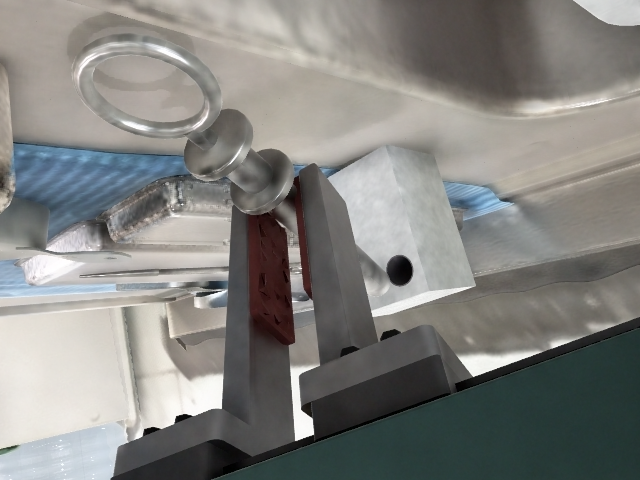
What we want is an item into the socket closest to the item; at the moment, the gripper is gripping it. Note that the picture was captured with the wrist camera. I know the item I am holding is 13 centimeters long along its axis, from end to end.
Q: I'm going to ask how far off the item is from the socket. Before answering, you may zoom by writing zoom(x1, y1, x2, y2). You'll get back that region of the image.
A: zoom(320, 220, 450, 350)
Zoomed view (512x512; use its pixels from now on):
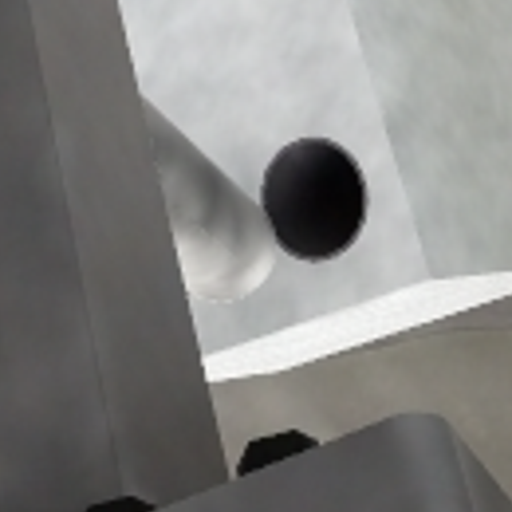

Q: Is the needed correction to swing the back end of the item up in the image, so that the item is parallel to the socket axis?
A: no

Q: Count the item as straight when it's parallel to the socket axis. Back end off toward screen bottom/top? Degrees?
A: Toward screen top, 22°
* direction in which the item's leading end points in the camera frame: [0.48, 0.40, 0.78]
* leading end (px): [231, 255]
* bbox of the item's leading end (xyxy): [181, 205, 283, 306]

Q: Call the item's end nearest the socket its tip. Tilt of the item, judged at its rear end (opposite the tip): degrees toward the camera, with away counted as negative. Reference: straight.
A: 13°

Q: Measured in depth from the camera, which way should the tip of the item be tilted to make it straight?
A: Toward the camera
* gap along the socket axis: 18.6 mm

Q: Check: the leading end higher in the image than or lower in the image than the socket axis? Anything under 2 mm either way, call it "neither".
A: lower

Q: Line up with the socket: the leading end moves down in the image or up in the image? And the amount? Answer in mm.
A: 4.7 mm up
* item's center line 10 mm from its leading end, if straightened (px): [163, 261]

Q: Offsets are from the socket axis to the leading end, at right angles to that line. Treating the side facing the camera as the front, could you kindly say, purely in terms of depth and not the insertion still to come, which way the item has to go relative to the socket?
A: Toward the back
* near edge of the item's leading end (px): [282, 256]
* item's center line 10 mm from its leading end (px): [186, 216]
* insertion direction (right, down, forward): [0.67, 0.01, 0.74]
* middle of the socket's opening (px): [313, 199]
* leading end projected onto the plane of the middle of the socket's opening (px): [346, 245]
